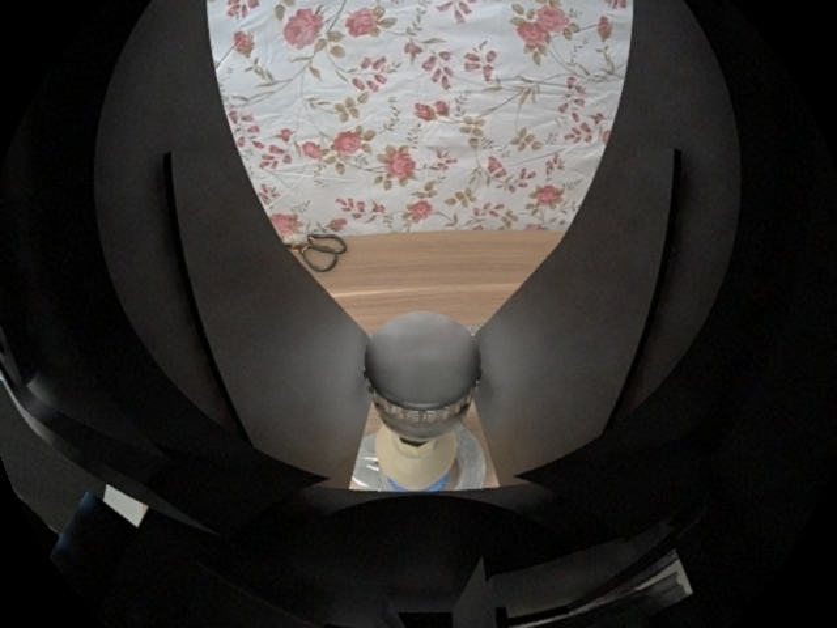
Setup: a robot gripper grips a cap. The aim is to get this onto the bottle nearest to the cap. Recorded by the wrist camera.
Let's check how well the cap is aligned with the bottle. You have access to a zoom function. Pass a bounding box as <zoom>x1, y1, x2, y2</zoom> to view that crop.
<zoom>330, 330, 500, 500</zoom>
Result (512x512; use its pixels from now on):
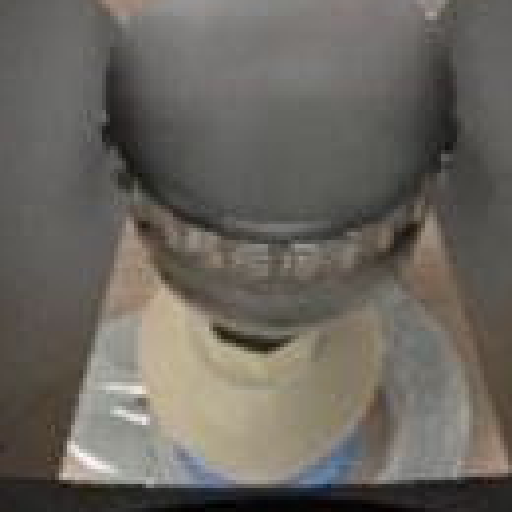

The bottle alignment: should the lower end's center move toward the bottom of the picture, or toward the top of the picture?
up

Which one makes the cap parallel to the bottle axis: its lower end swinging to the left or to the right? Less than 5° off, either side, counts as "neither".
neither

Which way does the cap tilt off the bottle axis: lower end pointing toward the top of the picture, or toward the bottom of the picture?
down

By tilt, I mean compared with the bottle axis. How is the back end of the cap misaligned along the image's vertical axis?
Tilted up
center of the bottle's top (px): [260, 292]
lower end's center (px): [279, 204]
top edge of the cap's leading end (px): [278, 84]
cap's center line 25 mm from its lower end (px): [279, 97]
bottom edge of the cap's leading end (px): [280, 339]
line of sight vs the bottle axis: 13°
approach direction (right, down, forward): [0.00, 0.57, 0.82]
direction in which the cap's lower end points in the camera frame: [0.01, 0.64, 0.77]

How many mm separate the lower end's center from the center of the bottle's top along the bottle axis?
Can't tell exactly from nearly end-on: about 64 to 83 mm. A look from the side would help.
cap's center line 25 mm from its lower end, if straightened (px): [281, 117]
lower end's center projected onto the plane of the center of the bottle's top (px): [276, 328]
